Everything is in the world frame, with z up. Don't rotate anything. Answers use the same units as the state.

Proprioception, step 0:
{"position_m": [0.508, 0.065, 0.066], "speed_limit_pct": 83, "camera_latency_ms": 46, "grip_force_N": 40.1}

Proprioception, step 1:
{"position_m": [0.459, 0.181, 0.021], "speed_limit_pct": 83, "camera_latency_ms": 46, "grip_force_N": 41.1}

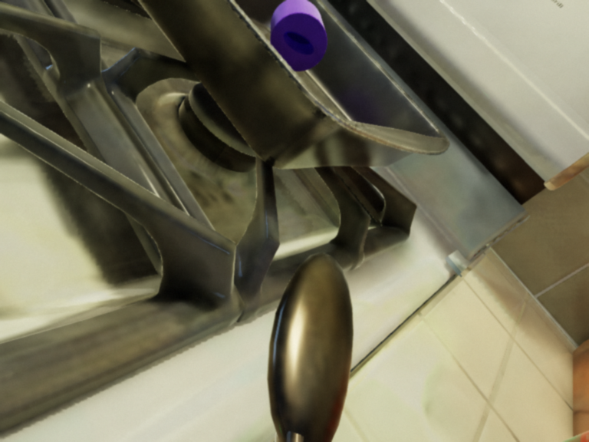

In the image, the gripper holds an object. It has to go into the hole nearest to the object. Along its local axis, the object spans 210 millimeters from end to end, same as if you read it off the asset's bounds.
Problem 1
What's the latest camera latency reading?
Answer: 46 ms
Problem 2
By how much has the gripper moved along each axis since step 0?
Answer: [-0.049, 0.116, -0.045]
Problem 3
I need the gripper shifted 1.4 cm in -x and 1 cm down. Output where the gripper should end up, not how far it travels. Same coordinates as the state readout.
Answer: [0.445, 0.181, 0.011]
